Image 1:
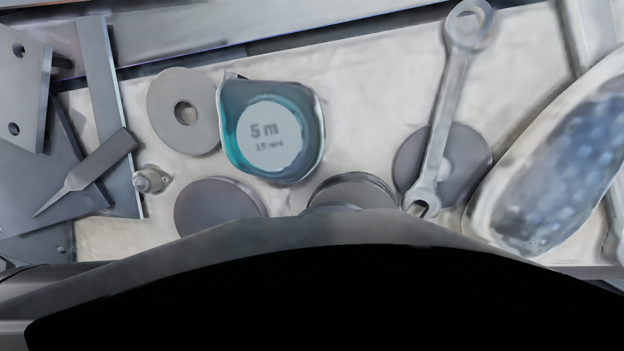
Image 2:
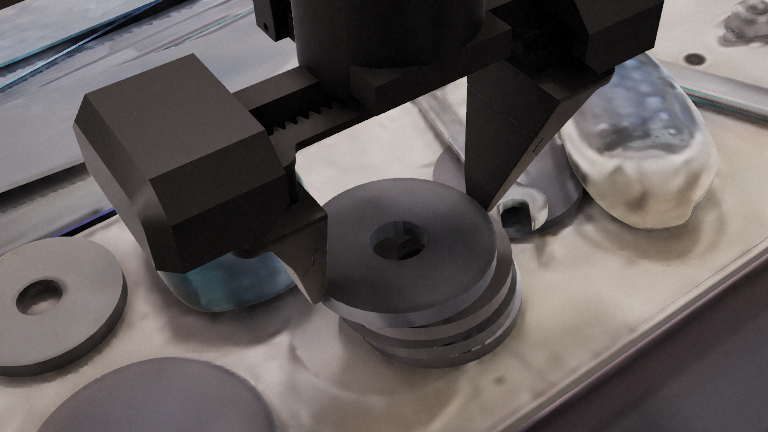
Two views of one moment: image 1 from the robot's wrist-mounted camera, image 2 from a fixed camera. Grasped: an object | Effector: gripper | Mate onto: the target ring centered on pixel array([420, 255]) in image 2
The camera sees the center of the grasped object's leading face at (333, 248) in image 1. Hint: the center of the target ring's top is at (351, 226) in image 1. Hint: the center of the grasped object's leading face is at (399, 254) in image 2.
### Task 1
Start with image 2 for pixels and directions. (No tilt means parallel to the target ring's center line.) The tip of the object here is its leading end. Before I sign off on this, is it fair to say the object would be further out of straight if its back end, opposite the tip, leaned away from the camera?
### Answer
Yes

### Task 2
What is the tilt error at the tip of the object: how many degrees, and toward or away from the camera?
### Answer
3° toward the camera

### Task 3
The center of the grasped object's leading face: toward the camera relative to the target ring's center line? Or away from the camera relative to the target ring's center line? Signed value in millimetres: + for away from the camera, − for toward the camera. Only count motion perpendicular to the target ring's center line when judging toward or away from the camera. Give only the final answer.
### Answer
-14

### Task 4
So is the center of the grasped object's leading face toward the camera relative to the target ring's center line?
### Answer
yes

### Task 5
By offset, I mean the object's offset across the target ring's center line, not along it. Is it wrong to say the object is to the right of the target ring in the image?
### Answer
Yes
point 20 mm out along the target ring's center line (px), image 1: (354, 241)
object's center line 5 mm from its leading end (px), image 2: (398, 245)
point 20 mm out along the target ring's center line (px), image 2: (417, 221)
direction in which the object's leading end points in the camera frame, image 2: [0.06, 0.74, 0.67]
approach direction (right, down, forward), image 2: [0.08, 0.70, 0.71]
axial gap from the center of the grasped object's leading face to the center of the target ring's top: 17 mm
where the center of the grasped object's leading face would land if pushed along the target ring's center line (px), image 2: (402, 283)
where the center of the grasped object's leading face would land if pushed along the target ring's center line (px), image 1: (334, 235)
